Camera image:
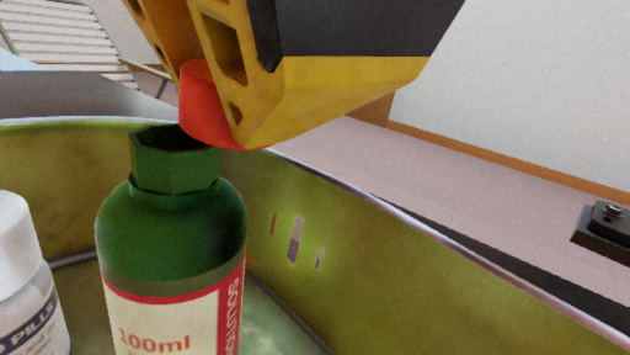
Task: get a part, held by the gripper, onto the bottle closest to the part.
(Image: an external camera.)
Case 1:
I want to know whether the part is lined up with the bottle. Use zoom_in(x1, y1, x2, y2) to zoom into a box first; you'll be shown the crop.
zoom_in(80, 0, 390, 310)
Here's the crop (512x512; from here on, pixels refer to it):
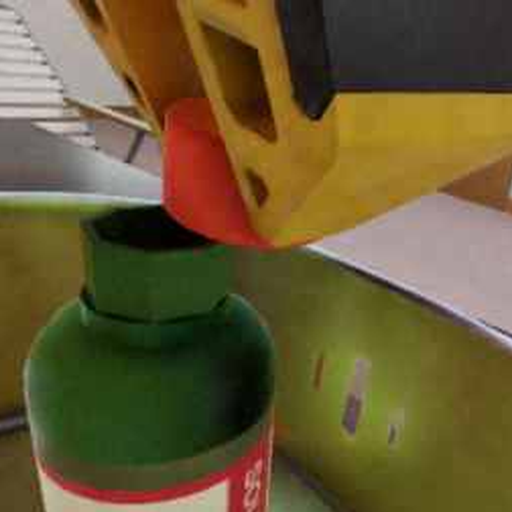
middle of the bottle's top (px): [159, 225]
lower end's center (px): [251, 210]
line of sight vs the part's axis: 66°
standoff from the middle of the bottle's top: 3 mm
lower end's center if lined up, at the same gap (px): [158, 209]
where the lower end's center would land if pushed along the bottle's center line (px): [250, 225]
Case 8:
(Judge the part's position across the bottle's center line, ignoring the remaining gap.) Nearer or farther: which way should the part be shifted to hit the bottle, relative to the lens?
Nearer
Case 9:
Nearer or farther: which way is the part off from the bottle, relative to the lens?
Farther
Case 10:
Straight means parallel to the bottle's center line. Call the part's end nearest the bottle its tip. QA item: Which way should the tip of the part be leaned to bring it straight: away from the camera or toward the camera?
The tip should be leaned 6° toward the camera.
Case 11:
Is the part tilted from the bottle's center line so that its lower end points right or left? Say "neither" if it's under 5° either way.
neither
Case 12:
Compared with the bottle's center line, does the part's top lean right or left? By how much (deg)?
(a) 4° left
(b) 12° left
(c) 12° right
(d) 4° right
d
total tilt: 7°
